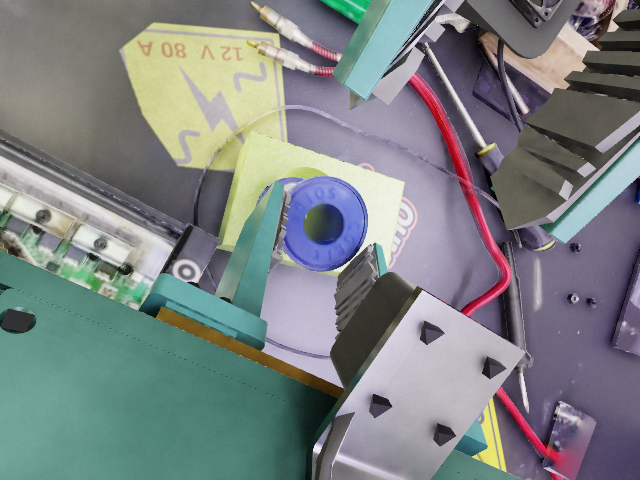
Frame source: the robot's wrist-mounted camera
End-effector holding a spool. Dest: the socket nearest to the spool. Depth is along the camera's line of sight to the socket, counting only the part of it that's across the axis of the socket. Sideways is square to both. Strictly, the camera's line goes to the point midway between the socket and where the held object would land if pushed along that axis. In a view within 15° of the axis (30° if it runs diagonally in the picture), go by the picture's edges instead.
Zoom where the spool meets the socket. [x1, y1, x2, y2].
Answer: [200, 110, 380, 290]
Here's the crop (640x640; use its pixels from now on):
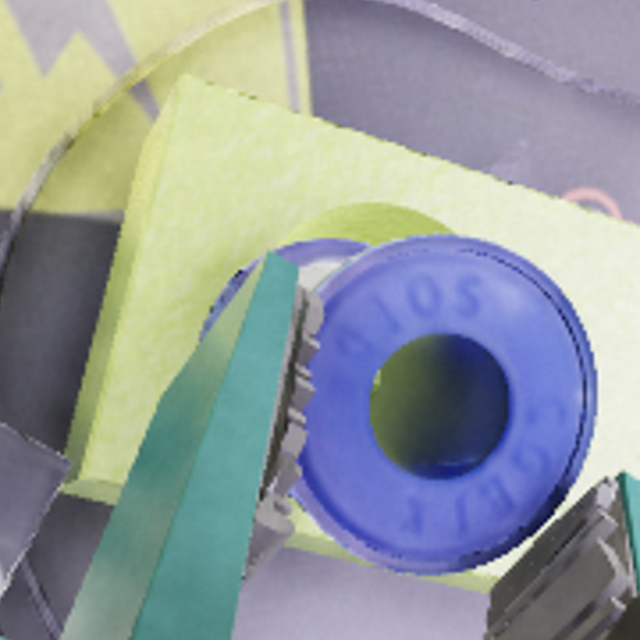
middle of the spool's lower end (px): (326, 369)
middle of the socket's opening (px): (381, 334)
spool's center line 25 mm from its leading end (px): (373, 386)
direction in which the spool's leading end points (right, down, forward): [-0.31, -0.15, 0.94]
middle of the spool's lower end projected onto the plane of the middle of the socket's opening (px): (312, 376)
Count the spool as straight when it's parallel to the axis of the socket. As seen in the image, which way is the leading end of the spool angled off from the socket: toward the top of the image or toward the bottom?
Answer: top
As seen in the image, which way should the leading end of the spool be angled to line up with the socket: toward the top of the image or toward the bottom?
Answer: bottom
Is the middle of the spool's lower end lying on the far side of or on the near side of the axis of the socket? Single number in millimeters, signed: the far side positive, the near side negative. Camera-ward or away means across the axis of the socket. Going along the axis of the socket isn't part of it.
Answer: -13.3
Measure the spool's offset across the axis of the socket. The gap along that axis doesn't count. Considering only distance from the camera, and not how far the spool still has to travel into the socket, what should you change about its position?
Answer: Move it farther from the camera
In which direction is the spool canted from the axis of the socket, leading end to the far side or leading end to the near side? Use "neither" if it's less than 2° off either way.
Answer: far side
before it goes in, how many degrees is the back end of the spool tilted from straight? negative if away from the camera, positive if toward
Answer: +6°
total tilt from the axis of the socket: 12°
